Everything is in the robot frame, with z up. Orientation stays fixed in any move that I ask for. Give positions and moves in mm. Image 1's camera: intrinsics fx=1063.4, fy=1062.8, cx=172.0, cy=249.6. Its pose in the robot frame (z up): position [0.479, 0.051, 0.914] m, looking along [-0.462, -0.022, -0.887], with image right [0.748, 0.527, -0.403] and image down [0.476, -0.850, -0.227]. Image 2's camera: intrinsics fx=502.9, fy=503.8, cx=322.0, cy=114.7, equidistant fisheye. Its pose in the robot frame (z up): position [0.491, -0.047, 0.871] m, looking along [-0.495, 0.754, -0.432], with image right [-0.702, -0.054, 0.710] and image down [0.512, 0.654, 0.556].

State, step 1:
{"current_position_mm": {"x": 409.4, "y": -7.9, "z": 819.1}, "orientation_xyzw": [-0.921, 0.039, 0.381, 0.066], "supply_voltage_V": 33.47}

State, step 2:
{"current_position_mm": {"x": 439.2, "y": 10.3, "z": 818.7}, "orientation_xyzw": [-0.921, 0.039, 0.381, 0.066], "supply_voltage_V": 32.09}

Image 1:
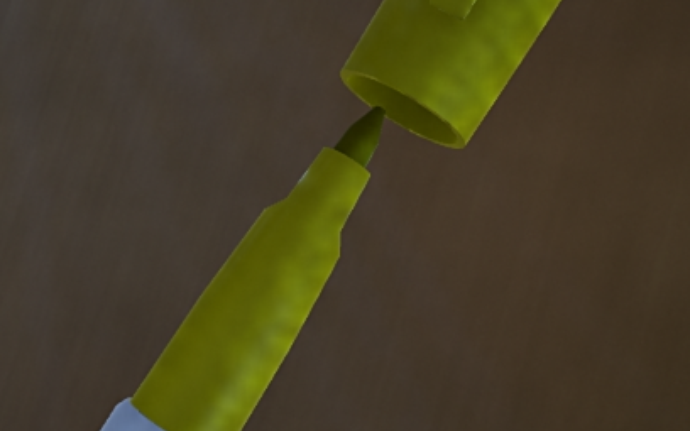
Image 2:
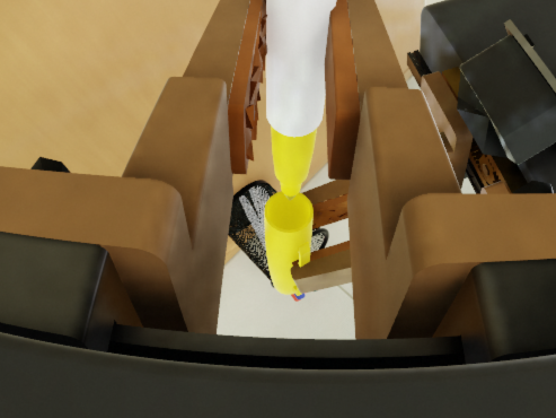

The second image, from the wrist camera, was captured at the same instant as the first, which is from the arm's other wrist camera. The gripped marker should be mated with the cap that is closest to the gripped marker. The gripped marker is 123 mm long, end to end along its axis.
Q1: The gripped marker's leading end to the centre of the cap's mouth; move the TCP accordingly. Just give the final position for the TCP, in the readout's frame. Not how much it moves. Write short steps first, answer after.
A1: Now at {"x": 439.2, "y": 10.3, "z": 818.7}
Move by {"x": 2.8, "y": 0.2, "z": 2.4}
x: 439.2 + 2.8 = 442.0
y: 10.3 + 0.2 = 10.5
z: 818.7 + 2.4 = 821.1
Answer: {"x": 442.0, "y": 10.5, "z": 821.1}
